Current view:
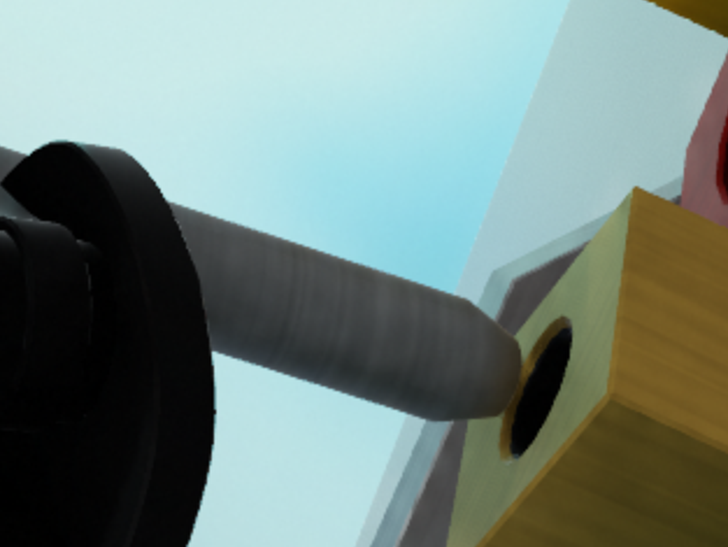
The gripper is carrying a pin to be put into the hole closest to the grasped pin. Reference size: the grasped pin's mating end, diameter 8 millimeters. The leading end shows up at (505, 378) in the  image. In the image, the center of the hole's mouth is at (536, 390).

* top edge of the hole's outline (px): (564, 327)
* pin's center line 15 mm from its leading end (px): (288, 308)
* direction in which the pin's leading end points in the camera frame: [0.94, 0.33, 0.13]
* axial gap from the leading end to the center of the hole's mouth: 3.2 mm
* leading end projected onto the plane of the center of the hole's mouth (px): (552, 400)
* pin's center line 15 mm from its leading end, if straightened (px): (291, 275)
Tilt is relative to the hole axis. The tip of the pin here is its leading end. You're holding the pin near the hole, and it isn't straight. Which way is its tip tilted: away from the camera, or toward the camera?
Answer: away
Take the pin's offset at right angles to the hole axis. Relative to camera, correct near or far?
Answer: Far
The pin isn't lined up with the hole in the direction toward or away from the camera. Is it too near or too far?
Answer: Too near
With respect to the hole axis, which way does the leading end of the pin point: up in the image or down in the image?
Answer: up
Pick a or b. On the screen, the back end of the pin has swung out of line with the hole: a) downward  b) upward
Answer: a
